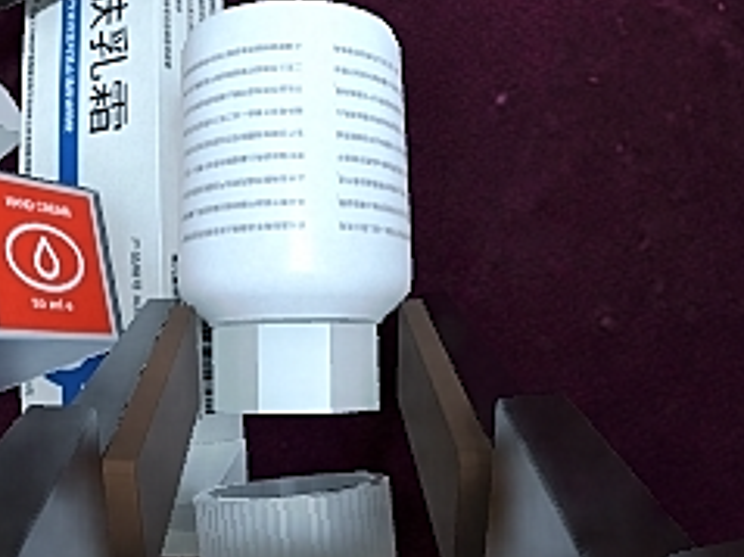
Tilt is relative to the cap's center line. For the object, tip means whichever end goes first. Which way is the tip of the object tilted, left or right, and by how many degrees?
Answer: Left, 5 degrees

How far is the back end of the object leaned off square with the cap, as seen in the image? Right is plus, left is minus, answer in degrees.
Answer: 5°

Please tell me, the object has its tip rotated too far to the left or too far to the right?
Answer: Too far to the left.

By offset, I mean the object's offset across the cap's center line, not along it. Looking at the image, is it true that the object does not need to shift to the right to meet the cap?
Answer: Yes

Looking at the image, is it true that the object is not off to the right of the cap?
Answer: No
